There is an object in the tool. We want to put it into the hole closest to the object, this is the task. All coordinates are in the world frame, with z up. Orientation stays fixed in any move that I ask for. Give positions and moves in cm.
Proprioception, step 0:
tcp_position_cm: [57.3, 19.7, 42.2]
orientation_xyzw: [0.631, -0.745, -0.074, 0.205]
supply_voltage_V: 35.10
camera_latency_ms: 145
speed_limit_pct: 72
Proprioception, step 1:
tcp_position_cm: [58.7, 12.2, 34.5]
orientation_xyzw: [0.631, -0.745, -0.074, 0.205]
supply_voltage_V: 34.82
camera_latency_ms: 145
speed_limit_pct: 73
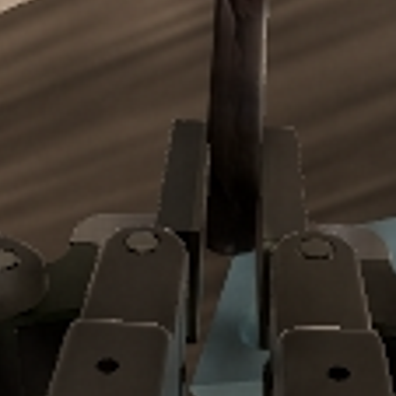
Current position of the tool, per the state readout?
[58.7, 12.2, 34.5]
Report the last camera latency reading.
145 ms
